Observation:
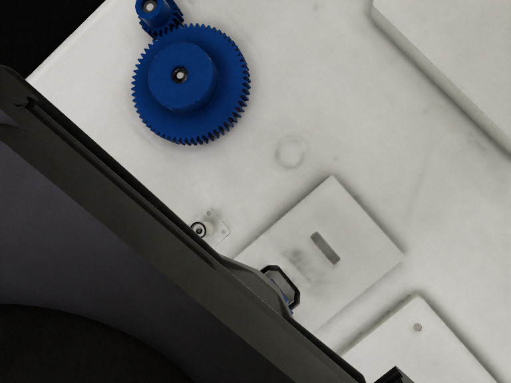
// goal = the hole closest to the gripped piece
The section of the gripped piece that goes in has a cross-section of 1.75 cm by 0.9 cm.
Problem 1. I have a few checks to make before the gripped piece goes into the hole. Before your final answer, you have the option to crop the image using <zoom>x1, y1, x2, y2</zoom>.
<zoom>220, 250, 320, 350</zoom>
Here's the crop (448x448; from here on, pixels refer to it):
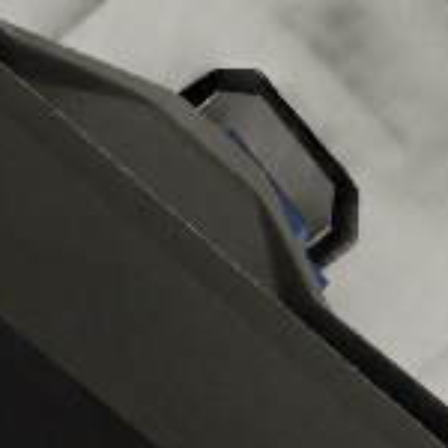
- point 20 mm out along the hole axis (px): (229, 200)
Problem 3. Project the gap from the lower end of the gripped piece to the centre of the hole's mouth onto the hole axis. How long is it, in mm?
Can't tell exactly when looking along the axis: roughly 8 to 29 mm. A side view would settle it.
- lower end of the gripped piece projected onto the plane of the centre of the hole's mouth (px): (266, 171)
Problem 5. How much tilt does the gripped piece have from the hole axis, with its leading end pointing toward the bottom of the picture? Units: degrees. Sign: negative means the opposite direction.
-4
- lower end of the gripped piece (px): (234, 203)
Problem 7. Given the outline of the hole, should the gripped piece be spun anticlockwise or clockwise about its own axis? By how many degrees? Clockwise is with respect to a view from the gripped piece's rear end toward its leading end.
0°
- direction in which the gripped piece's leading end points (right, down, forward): [0.29, 0.02, 0.96]
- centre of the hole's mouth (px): (261, 170)
